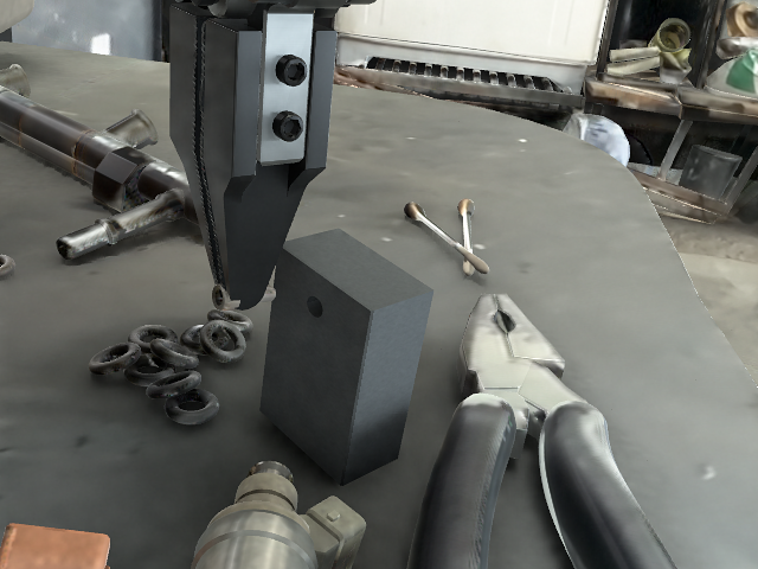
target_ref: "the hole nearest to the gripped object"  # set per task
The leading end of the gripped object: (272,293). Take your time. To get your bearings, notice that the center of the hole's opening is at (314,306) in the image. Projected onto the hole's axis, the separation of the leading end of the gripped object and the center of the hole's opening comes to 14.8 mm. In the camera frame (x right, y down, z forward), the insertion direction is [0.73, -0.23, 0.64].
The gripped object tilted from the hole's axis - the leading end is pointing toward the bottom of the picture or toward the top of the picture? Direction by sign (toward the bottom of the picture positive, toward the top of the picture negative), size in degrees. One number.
10.4
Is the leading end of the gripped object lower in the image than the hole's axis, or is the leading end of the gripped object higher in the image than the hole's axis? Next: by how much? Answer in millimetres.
higher, 5.8 mm
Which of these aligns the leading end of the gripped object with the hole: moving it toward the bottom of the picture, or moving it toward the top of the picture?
down
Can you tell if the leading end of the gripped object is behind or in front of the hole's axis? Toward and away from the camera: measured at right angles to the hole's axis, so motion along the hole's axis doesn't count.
in front
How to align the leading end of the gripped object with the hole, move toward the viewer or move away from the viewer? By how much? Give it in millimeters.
away, 7.1 mm
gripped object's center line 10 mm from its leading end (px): (232,295)
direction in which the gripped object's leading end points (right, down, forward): [0.77, -0.05, 0.63]
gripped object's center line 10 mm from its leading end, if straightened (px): (234,304)
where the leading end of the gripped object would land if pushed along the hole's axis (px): (324,277)
